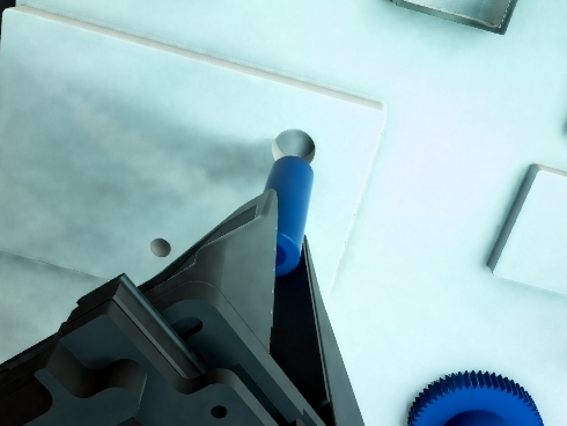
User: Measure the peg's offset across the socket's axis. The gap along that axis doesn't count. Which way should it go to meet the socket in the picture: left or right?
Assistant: Left

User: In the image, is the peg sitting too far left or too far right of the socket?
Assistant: Right

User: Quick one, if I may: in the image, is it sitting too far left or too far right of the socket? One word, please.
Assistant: right

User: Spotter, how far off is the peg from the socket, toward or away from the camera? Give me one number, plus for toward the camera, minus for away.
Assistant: -3 mm

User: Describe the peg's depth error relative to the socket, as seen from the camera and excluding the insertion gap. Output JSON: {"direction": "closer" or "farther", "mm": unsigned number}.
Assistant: {"direction": "farther", "mm": 3}

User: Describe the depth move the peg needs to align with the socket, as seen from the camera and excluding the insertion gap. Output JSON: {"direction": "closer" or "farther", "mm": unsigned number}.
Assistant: {"direction": "closer", "mm": 3}

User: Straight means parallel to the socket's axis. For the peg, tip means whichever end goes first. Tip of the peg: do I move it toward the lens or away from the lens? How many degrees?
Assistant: Away from the lens, 7°

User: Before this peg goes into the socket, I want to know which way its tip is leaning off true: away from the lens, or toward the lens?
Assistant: Toward the lens
